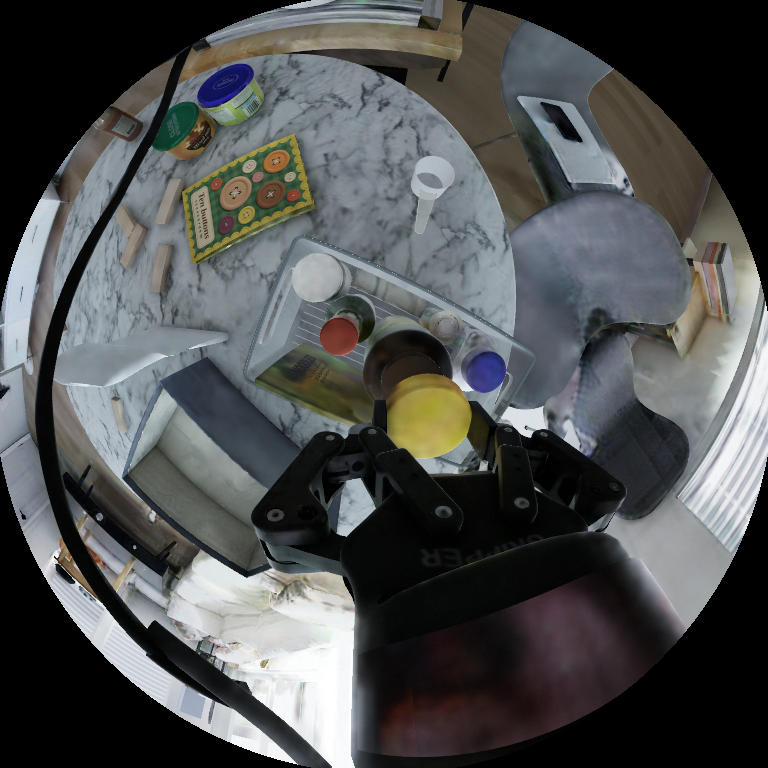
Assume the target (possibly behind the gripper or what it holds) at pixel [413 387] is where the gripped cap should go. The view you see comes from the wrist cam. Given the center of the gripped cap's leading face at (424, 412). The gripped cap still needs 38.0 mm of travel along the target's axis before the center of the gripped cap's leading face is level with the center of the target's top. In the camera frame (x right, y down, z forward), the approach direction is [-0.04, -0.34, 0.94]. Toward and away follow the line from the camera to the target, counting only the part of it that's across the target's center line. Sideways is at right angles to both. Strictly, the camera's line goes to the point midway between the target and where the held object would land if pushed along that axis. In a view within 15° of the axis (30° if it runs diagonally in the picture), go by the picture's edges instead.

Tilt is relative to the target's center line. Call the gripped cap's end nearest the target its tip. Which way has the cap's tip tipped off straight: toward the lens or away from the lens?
Toward the lens, by 7°.

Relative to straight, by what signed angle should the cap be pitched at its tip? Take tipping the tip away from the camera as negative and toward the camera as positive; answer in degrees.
-7°

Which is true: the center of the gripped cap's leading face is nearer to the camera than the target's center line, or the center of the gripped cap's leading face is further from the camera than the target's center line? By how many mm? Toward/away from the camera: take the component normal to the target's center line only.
3.5 mm further

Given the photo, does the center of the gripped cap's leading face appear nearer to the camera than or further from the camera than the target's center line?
Further
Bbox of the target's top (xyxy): [380, 355, 444, 416]
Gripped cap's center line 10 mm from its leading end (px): (427, 421)
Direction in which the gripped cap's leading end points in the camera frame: [-0.03, -0.47, 0.88]
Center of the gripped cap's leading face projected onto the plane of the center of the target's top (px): (415, 390)
